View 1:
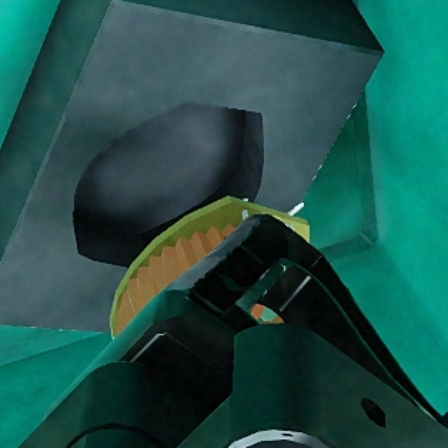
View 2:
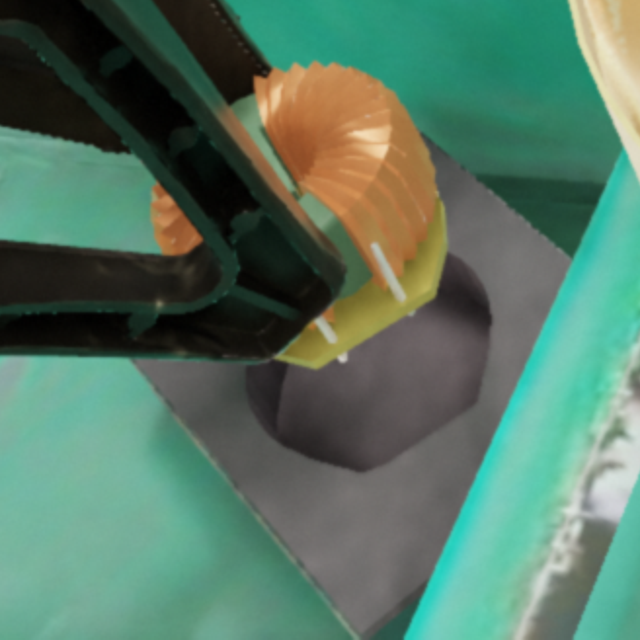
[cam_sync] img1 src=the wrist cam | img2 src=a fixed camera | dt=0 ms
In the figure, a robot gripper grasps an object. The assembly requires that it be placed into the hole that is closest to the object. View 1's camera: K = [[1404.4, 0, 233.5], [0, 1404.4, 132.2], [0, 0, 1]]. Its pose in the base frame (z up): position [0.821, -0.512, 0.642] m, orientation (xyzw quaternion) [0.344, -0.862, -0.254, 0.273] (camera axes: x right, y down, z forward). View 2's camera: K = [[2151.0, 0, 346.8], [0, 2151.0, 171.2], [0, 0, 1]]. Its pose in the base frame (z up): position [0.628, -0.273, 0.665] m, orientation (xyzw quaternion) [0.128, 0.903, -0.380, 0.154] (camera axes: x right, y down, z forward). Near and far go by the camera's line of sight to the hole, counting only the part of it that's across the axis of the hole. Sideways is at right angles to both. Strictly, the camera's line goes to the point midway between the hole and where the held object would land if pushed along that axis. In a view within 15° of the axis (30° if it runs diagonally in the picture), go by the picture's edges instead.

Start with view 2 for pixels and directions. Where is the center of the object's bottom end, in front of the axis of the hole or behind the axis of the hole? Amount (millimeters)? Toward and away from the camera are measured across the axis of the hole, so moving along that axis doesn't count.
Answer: in front, 1.1 mm
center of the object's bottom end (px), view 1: (208, 279)
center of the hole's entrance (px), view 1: (169, 191)
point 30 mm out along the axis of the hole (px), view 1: (224, 327)
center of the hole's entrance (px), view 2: (366, 346)
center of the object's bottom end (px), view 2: (323, 244)
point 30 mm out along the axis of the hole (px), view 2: (263, 182)
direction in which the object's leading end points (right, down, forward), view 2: [0.38, 0.64, 0.66]
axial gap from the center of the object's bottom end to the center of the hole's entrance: 18.5 mm
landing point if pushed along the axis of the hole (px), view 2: (383, 343)
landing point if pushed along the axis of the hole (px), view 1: (176, 199)
